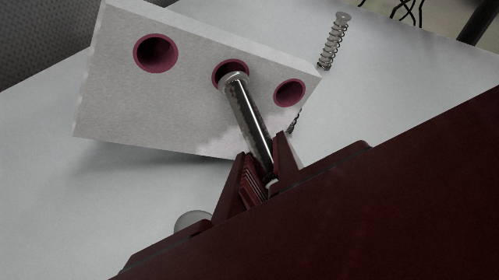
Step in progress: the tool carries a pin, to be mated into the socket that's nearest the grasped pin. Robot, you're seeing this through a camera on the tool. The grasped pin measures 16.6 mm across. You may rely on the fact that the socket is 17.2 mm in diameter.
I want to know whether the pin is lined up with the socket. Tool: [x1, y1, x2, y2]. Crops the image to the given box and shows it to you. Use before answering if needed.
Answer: [150, 30, 320, 200]
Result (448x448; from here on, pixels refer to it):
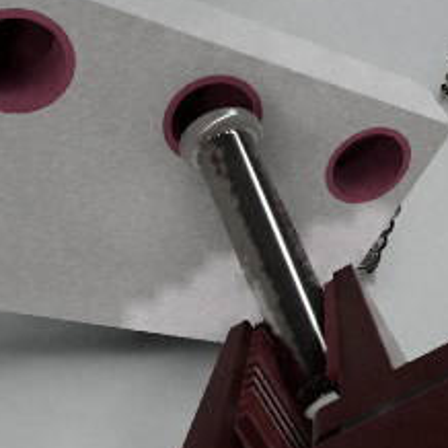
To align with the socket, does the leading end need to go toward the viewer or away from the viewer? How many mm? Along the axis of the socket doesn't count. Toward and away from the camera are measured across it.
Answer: away, 0.2 mm
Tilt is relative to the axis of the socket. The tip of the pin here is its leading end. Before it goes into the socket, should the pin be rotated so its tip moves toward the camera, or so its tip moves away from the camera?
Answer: It should be rotated so its tip moves away from the camera.
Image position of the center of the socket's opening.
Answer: (213, 121)
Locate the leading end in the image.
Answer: (218, 134)
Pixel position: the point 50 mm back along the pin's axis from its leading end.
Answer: (314, 353)
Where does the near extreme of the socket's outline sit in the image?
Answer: (197, 87)
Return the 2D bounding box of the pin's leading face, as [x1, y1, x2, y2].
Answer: [177, 104, 257, 162]
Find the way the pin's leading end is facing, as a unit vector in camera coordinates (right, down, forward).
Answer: [-0.35, -0.83, 0.44]
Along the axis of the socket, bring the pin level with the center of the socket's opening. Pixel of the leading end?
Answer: (211, 121)
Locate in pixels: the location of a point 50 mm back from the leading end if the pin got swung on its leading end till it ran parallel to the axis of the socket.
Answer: (301, 310)
